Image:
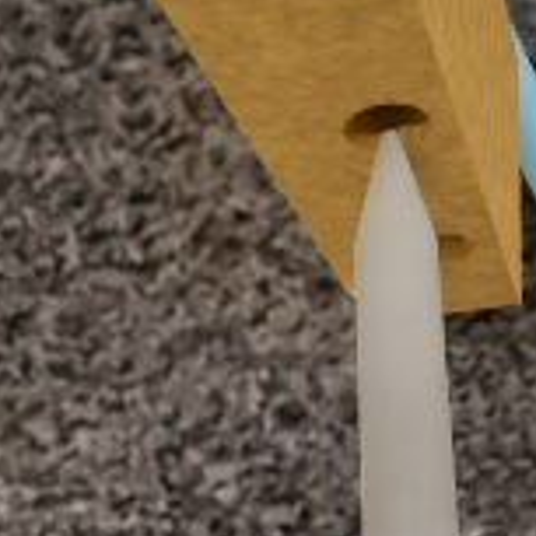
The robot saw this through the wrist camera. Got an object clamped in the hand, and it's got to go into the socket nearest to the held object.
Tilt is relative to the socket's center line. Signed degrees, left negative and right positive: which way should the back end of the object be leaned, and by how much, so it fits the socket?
-2°
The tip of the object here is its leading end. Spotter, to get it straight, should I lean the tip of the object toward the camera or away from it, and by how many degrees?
Toward the camera, 15°
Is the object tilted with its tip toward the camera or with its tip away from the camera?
It's tilted 15° with its tip away from the camera.
